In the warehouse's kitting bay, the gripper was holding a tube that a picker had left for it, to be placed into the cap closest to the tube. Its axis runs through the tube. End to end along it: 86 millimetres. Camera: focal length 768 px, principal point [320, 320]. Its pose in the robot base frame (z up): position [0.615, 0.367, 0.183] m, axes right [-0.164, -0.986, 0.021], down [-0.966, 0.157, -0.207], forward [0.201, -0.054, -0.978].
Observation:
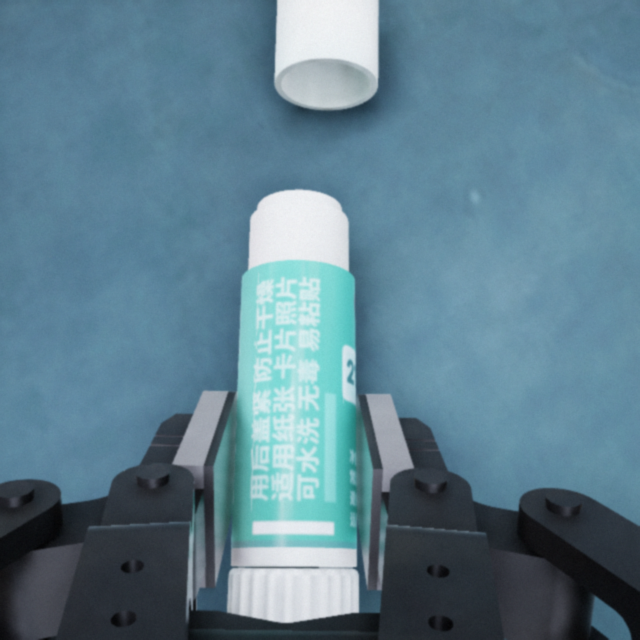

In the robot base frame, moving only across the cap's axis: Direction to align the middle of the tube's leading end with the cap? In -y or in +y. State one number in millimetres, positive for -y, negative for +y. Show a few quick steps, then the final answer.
Move right ≈ 5.5 mm, along [-0.18, -0.98, 0.00]
Move away from the camera ≈ 10.1 mm, along [0.00, 0.00, -1.00]
y: 5.5 × -0.98 + 10.1 × 0.0 = -5.4 mm
So: 5.4

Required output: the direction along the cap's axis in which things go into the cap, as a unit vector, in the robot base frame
[0.98, -0.18, 0.00]

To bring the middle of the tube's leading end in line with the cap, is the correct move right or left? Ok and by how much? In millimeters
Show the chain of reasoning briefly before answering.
Leading end at [299, 209], cap at [326, 86]
Gap along the axis ≈ 35.3 mm
Pushed straight in, it lands at [303, 63]
Its miss has a component of 23.3 px left
Scale that way ≈ 4.24 px/mm
Offset = 23.3 / 4.24 = 5.5 mm
So: right, 5.5 mm

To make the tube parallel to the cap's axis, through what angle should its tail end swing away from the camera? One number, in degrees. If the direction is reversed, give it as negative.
6

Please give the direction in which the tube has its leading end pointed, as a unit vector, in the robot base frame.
[0.98, -0.17, -0.11]

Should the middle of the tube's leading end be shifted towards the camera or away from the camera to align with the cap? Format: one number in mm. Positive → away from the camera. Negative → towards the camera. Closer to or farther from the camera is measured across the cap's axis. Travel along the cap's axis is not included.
10.1

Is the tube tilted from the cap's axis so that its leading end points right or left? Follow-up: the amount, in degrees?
left, 1 degree

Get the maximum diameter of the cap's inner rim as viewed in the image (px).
89 px

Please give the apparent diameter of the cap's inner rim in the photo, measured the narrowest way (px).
45 px

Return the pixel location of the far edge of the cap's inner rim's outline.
[325, 107]

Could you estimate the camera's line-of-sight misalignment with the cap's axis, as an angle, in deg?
61 degrees

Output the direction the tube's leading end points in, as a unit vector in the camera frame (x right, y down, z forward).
[0.01, -0.95, 0.31]

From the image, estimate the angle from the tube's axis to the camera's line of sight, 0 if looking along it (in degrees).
64 degrees
